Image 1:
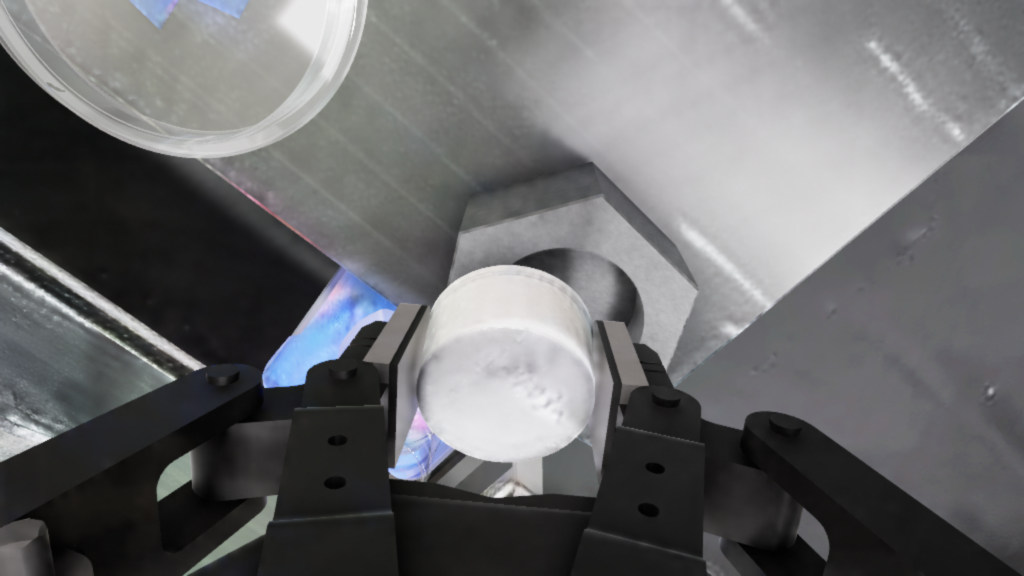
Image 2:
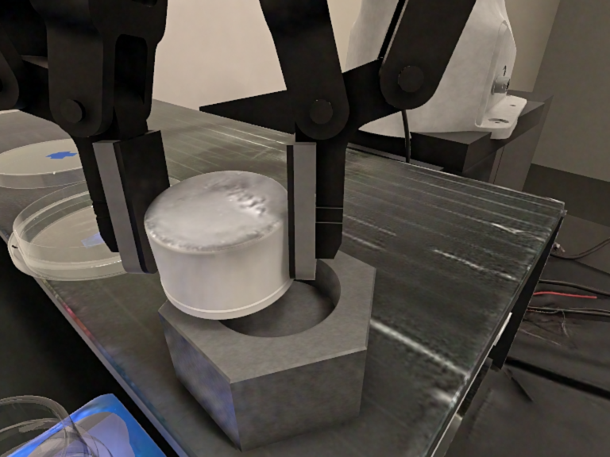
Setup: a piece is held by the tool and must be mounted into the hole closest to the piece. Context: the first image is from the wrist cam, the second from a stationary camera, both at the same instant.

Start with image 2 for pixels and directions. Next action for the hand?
Swing the piece's tail end 7 deg away from the camera, pivoting on its leading end. Move the piece 12.8 mm right and 2.8 mm toward the camera. Then slide it straight in.
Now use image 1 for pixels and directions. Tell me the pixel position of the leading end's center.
(509, 336)
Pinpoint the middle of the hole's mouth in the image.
(561, 323)
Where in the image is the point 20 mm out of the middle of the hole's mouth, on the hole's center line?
(565, 365)
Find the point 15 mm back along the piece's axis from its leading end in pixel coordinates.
(507, 375)
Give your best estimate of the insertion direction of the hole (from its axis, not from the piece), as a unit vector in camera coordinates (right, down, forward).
[0.03, -0.42, 0.90]
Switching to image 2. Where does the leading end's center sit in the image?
(231, 266)
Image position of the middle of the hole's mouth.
(275, 286)
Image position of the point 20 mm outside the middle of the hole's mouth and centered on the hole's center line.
(271, 233)
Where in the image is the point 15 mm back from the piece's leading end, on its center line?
(224, 228)
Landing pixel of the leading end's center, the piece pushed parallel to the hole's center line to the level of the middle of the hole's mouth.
(234, 286)
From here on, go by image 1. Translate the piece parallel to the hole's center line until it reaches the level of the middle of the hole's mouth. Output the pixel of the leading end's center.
(511, 321)
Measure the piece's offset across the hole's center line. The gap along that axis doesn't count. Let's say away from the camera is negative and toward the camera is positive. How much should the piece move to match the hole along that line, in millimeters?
-0.8 mm
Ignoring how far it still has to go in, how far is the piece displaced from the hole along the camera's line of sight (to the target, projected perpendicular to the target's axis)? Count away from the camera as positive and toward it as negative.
-0.8 mm
